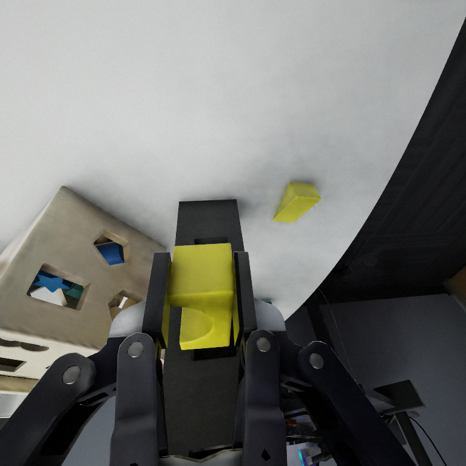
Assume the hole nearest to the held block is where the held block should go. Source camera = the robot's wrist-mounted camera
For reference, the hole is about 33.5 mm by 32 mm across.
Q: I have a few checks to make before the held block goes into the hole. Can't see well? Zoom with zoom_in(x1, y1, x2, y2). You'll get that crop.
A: zoom_in(110, 260, 280, 430)
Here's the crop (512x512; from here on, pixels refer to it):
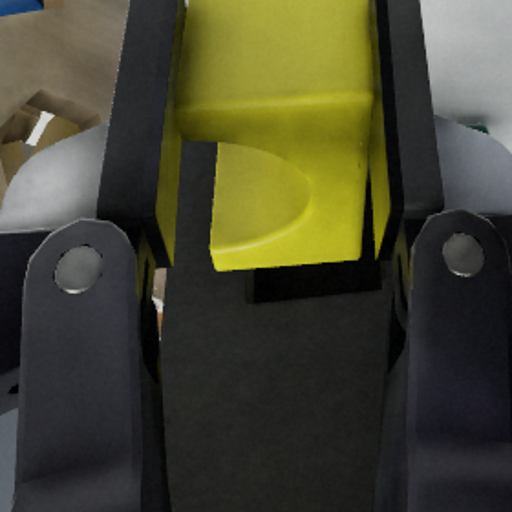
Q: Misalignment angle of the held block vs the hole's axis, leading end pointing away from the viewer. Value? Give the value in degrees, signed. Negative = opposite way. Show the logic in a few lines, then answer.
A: If it were straight, the held block would be seen about 24° from end-on
It's seen about 26° from end-on
Its rear end leans 26 - 24 = 2° away from the viewer, so its leading end points toward the viewer
So: -2
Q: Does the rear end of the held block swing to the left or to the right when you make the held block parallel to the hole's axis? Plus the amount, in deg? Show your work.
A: Leading end at [289, 193]
50 mm back along its center line: [277, 58]
If it were straight, that would be at [271, 65]
The difference has a component of 6.3 px to the right
At about 6.03 px/mm, that's 6.3 / 6.03 = 1.0 mm
Its rear end leans asin(1.0 / 50) = 1° that way, so its leading end points to the left
So: Left, 1 deg
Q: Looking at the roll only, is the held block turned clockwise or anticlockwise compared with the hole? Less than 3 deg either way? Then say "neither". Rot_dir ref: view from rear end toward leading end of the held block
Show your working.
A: Across its leading end, its midline runs from [220, 197] to [358, 189]
Matched to the hole, that would run from [220, 198] to [358, 188]
So it's rolled about 1° clockwise
So: neither
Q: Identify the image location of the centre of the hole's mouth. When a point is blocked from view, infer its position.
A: [314, 222]
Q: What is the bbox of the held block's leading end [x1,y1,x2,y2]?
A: [214, 125, 362, 273]
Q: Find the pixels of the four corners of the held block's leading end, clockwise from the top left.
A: [224, 131], [354, 125], [362, 263], [214, 273]
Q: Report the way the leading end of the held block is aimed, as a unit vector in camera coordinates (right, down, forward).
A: [-0.03, 0.71, 0.70]
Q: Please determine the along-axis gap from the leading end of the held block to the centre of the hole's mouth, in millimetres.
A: 19.0 mm
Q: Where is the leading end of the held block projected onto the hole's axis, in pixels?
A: [311, 187]
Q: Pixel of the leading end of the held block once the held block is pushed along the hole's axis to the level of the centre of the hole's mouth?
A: [294, 228]
